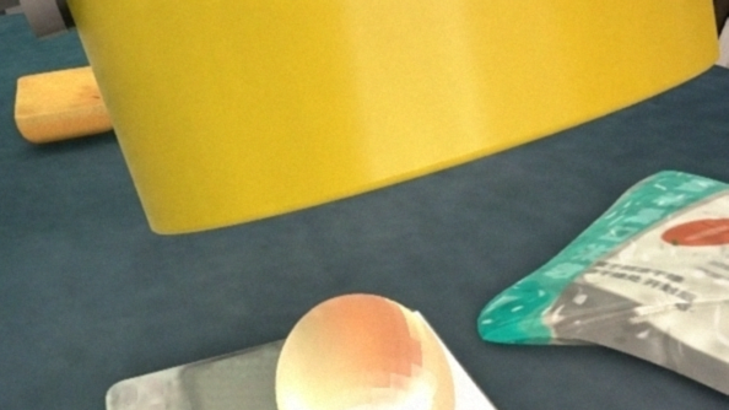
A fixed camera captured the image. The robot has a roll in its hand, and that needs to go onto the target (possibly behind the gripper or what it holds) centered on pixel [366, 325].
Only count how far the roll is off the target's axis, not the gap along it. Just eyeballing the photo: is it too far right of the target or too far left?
It's too far right.
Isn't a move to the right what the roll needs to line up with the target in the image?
No
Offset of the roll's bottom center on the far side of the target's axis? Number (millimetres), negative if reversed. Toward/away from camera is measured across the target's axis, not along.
-2.1
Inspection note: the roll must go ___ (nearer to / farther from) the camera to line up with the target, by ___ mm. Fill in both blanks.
Farther from, 2.1 mm
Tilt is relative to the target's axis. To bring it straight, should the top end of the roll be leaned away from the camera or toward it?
Lean it 20 degrees toward the camera.
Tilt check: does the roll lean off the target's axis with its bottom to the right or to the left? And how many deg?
Right, 19°
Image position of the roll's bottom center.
(393, 148)
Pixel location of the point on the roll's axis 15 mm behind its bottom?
(373, 74)
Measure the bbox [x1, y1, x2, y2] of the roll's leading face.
[153, 56, 721, 235]
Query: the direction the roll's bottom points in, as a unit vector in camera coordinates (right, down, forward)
[0.31, 0.93, 0.20]
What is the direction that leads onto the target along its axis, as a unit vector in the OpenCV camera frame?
[0.06, 0.81, 0.59]
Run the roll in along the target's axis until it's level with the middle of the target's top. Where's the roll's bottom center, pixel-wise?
(377, 332)
